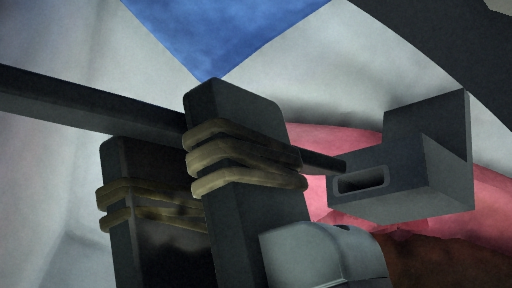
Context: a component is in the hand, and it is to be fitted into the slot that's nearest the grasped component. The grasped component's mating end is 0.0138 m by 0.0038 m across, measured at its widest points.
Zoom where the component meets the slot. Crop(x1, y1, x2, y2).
crop(300, 100, 420, 220)
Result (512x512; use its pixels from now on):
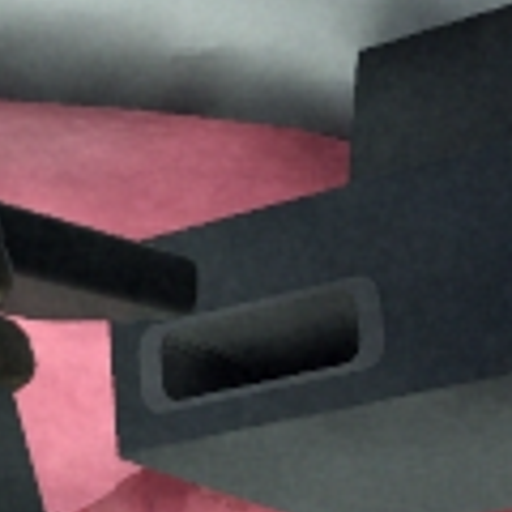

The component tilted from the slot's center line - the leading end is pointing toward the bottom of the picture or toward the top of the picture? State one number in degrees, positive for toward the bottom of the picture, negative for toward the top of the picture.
-5

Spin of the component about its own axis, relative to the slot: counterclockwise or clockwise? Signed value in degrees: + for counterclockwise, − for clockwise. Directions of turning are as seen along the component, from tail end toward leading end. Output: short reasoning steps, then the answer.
Across its leading end, its midline runs from (128, 323) to (130, 264)
Matched to the slot, that would run from (133, 322) to (125, 264)
So it's rolled about 10° clockwise
Answer: -10

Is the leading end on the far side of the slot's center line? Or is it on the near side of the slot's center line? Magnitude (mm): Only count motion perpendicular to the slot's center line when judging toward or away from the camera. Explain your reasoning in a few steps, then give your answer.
Leading end at (129, 293), slot at (256, 345)
Gap along the axis ≈ 15.4 mm
Pushed straight in, it lands at (249, 344)
Its miss has a component of 6.8 px to the far side
Scale that way ≈ 12.57 px/mm
Offset = 6.8 / 12.57 = 0.5 mm
Answer: 0.5 mm to the far side

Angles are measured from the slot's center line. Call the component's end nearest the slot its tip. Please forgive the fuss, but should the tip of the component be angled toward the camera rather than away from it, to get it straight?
Yes

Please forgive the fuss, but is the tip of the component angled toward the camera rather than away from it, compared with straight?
No

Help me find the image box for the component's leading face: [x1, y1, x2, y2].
[52, 261, 210, 324]

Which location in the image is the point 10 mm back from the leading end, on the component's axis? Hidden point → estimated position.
(45, 272)

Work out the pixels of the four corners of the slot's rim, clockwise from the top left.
(158, 332), (354, 285), (362, 360), (163, 404)

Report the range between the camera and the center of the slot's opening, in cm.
16.2 cm

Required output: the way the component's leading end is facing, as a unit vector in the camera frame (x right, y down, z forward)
[0.61, 0.16, 0.77]

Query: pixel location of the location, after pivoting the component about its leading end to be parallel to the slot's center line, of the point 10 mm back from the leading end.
(40, 255)

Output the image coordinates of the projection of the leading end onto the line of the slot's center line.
(136, 294)
